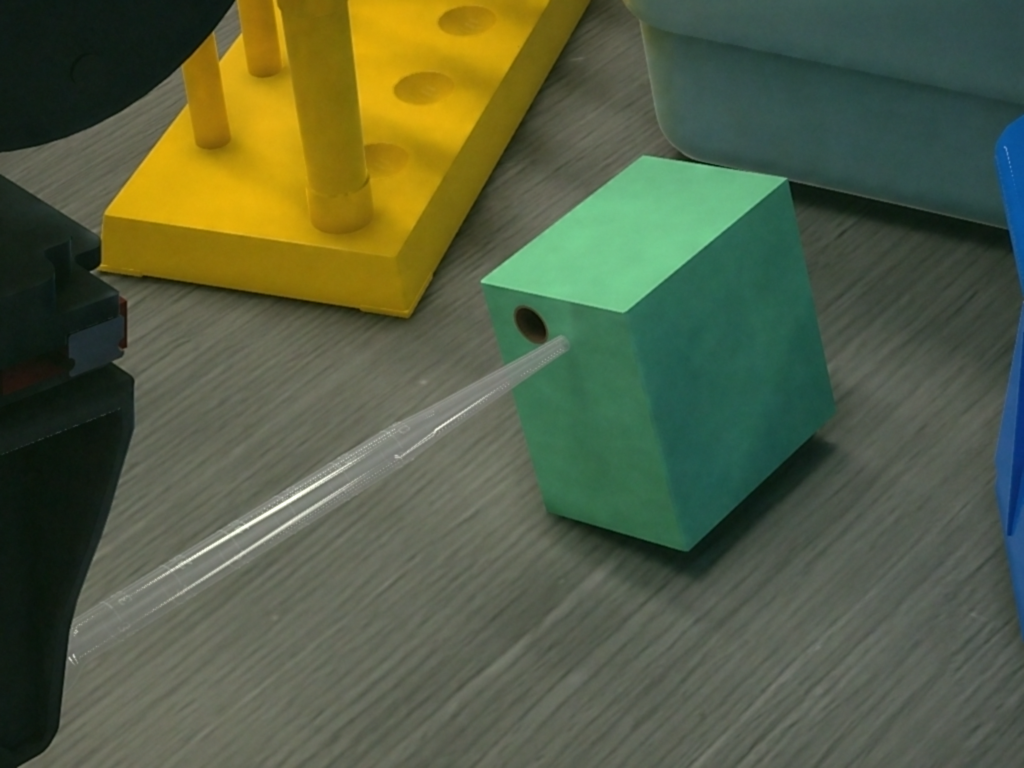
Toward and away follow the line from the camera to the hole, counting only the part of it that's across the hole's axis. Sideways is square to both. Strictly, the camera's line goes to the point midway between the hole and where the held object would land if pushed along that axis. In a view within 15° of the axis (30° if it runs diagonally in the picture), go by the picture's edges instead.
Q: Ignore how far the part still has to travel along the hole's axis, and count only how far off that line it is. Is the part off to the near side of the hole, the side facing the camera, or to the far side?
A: near

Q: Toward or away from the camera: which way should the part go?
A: Away from the camera

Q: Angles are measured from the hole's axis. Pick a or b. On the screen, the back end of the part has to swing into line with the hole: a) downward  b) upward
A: a

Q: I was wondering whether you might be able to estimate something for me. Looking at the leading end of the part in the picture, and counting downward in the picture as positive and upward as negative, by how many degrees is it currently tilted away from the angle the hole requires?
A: +6.3°

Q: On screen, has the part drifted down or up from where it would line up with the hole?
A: Down
